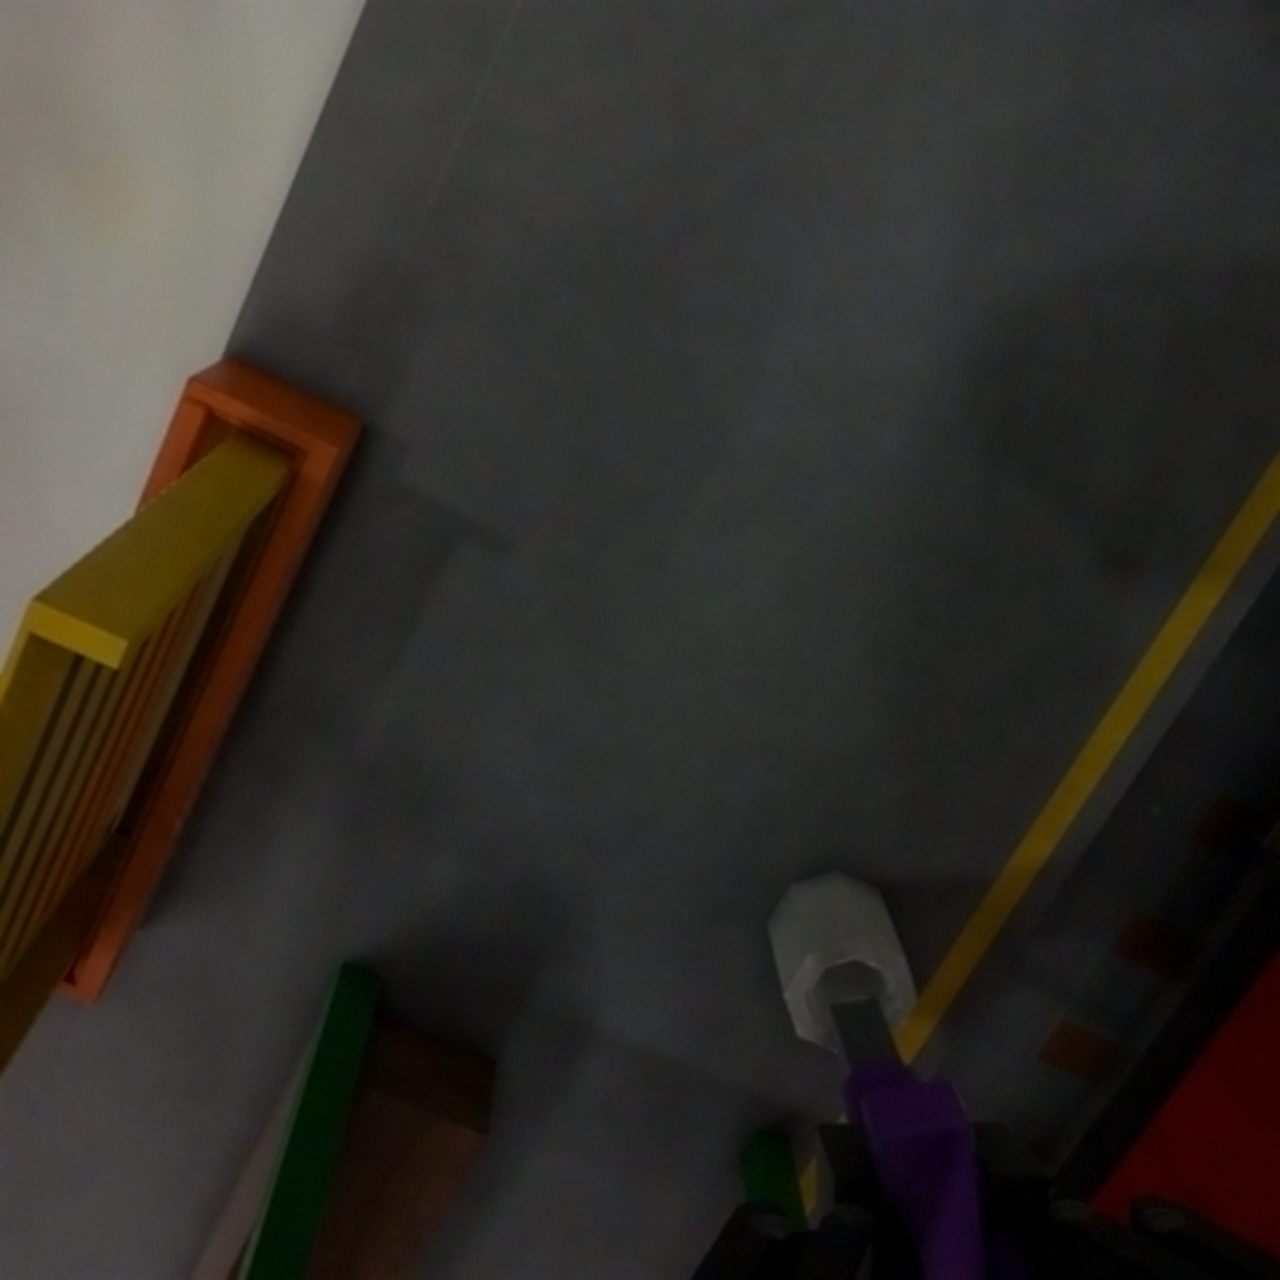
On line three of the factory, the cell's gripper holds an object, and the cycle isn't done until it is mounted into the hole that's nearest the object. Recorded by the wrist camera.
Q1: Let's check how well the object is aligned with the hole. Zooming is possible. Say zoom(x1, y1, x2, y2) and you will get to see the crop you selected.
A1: zoom(670, 820, 1010, 1160)
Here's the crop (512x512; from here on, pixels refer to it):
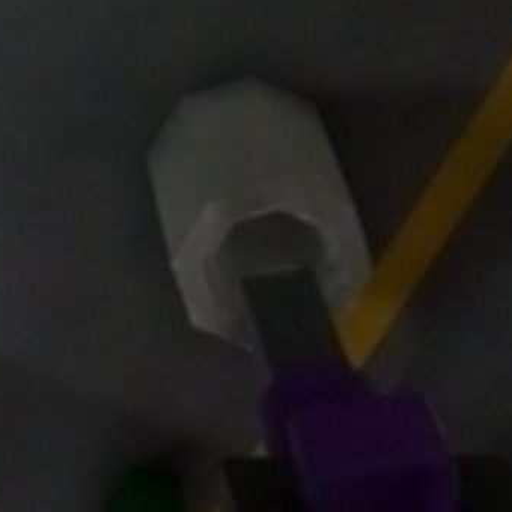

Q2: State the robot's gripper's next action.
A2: Tilt the object's tail end 6° to the far side, pivoting on its leading end. Shift the object 4.7 mm to the far side. Then slide it straight in.
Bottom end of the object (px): (275, 291)
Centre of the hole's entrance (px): (273, 268)
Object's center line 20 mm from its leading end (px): (310, 390)
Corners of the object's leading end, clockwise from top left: (240, 269), (301, 258), (309, 314), (248, 324)
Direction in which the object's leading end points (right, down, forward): [-0.03, -0.23, 0.97]
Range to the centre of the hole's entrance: 25.2 cm
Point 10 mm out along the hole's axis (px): (289, 319)

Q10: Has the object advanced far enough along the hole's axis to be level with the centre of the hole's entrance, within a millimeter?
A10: No
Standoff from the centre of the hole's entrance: 10.8 mm
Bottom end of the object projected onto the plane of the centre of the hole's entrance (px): (258, 236)
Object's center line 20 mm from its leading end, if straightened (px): (310, 407)
